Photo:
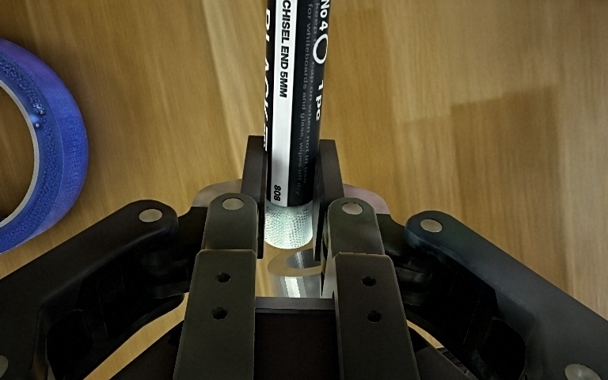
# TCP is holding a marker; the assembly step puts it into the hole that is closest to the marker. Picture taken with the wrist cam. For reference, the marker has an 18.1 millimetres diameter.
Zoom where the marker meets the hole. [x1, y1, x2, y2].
[150, 20, 430, 300]
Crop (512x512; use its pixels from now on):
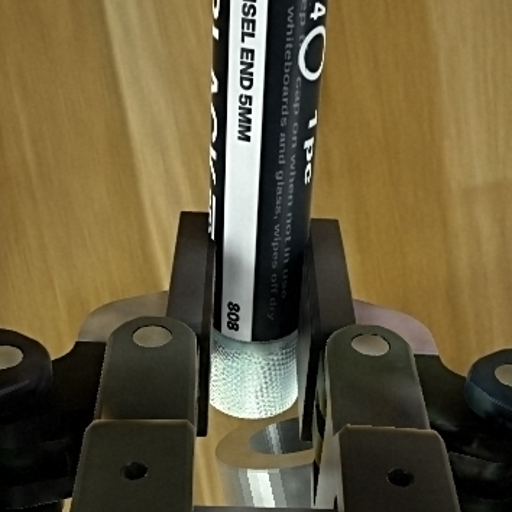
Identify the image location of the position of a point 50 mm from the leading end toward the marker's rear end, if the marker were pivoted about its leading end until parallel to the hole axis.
(194, 130)
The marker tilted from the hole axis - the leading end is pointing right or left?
Left
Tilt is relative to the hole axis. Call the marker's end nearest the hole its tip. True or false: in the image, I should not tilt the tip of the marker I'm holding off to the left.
True
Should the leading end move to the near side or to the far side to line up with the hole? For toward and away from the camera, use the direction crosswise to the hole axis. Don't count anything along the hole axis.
Far side
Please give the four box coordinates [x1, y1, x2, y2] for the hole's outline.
[248, 414, 346, 454]
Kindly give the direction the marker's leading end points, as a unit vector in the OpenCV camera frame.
[-0.06, 0.85, 0.53]
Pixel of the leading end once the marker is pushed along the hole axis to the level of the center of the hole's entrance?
(263, 445)
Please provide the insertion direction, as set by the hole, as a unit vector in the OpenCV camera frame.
[0.20, 0.96, 0.20]
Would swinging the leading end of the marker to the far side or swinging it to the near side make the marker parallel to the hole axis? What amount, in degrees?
Near side, 22°
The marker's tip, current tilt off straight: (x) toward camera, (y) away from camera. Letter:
y
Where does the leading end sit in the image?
(251, 389)
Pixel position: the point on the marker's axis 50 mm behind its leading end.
(263, 144)
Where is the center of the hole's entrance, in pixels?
(297, 433)
